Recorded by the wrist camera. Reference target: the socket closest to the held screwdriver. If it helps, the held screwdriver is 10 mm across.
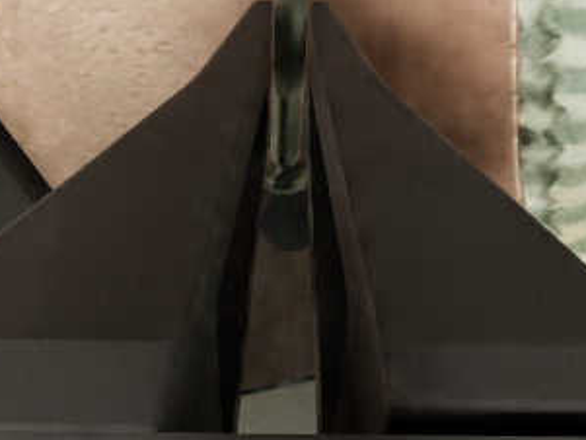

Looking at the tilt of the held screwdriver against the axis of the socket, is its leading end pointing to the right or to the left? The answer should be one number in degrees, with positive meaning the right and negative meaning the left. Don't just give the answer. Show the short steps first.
Leading end at [284, 176]
30 mm back along its center line: [289, 64]
If it were straight, that would be at [263, 75]
The difference has a component of 27.3 px to the right
At about 5.6 px/mm, that's 27.3 / 5.6 = 4.9 mm
Its back end leans asin(4.9 / 30) = 9° that way, so its leading end points to the left
Answer: -9

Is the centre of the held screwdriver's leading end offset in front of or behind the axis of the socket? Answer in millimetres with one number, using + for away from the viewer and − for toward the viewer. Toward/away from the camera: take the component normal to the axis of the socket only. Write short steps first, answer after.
Leading end at [284, 176], socket at [293, 219]
Gap along the axis ≈ 2.4 mm
Pushed straight in, it lands at [285, 184]
Its miss has a component of 36.6 px away from the viewer
Scale that way ≈ 4.4 px/mm
Offset = 36.6 / 4.4 = 8.3 mm
Answer: 8.3
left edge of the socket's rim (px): [260, 227]
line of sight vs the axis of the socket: 32°
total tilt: 10°
